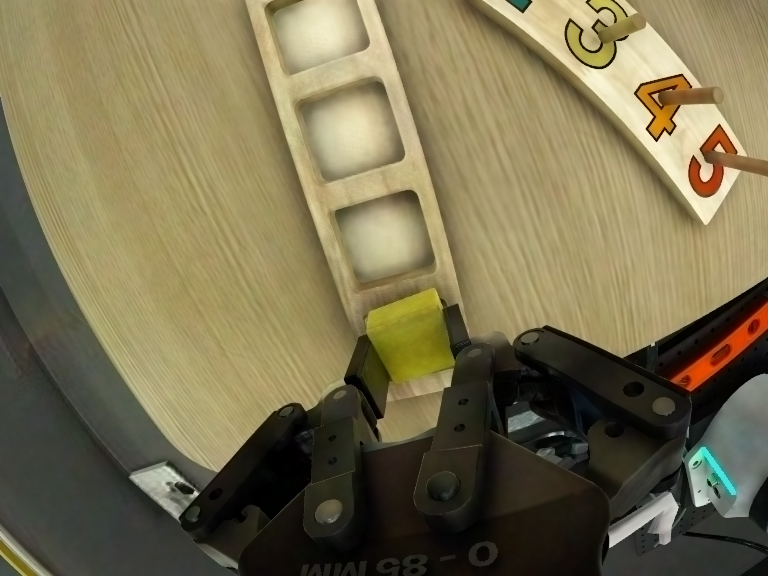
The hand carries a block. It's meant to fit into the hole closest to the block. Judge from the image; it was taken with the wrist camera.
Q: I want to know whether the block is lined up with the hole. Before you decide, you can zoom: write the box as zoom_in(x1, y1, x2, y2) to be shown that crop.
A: zoom_in(250, 190, 490, 430)
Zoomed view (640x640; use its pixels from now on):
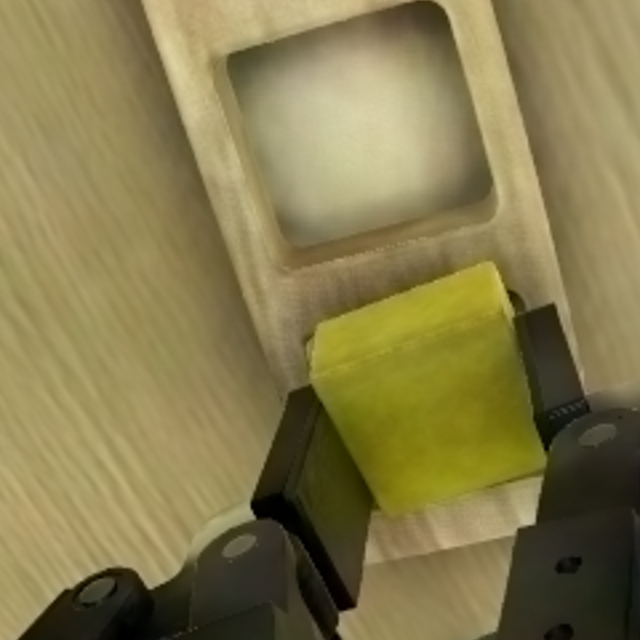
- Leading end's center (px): (436, 364)
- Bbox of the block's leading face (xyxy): [314, 256, 552, 459]
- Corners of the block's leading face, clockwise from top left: (314, 322), (492, 256), (552, 402), (387, 459)
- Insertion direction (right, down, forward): [0.06, -0.35, 0.94]
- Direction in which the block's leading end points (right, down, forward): [0.03, -0.44, 0.90]
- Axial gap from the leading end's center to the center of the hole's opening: 6 mm
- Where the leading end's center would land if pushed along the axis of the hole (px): (436, 349)

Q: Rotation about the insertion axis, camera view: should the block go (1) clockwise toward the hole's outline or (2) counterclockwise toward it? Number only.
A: 1

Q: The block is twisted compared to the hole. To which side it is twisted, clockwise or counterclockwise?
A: Counterclockwise

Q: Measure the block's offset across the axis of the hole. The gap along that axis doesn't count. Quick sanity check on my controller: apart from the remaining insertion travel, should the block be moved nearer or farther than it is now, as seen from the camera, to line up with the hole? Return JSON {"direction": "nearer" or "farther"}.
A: {"direction": "farther"}

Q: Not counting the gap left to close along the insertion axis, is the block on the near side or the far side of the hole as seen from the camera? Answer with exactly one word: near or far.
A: near

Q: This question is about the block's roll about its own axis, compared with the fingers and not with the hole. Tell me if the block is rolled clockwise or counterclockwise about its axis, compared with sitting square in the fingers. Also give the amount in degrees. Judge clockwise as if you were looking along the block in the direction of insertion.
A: Counterclockwise, 1 degree

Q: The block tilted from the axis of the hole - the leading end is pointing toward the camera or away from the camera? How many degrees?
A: Toward, 6 degrees

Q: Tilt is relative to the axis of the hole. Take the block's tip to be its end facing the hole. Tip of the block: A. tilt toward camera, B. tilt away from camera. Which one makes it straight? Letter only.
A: B

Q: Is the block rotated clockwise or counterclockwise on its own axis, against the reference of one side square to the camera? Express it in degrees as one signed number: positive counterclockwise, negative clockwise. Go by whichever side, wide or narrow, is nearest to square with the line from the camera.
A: 18

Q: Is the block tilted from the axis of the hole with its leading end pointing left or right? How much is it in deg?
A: Left, 1 degree
